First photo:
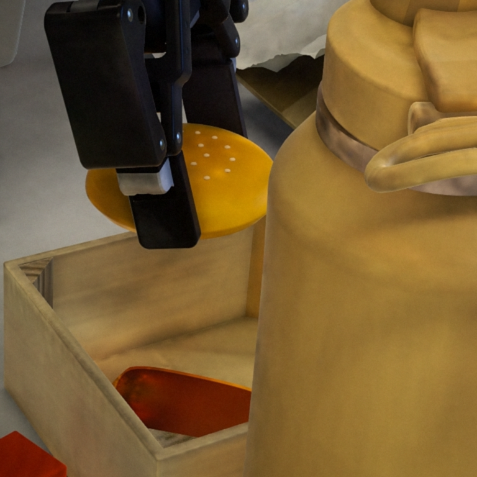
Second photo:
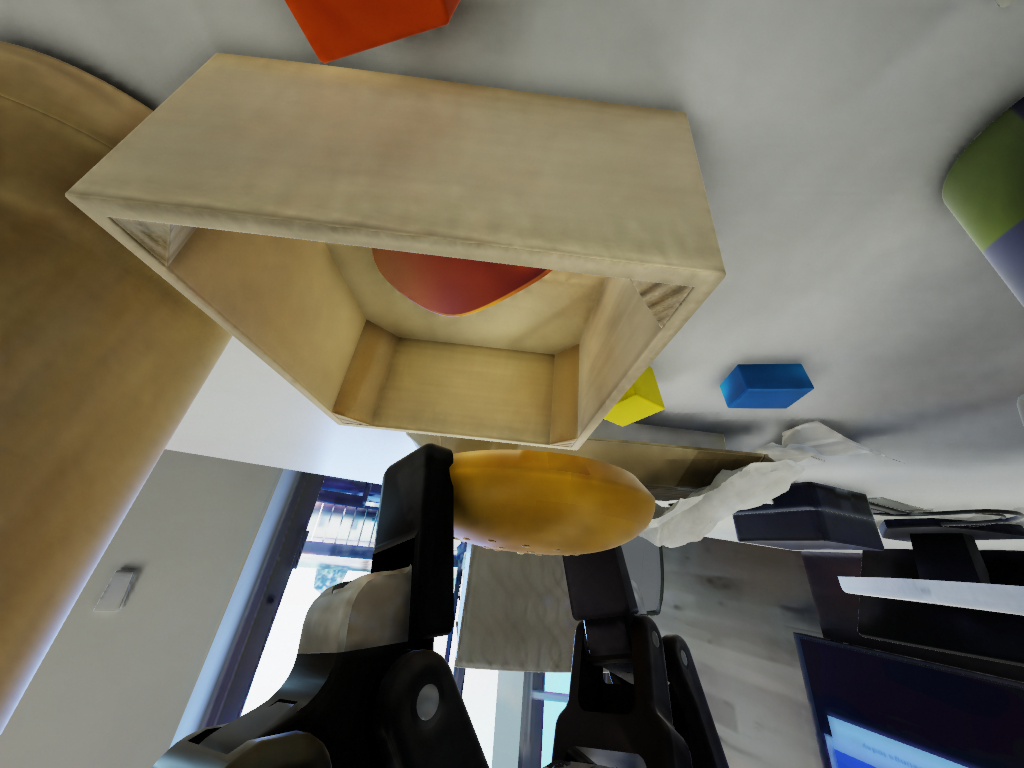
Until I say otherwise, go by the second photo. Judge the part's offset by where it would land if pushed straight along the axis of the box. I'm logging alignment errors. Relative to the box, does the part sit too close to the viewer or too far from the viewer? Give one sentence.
It sits too close to the viewer.
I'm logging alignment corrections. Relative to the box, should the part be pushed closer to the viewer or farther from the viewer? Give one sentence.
It should be pushed farther from the viewer.
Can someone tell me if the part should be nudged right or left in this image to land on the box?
It should be nudged left.
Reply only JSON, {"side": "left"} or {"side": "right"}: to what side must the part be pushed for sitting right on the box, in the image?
{"side": "left"}
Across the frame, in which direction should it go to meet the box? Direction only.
left
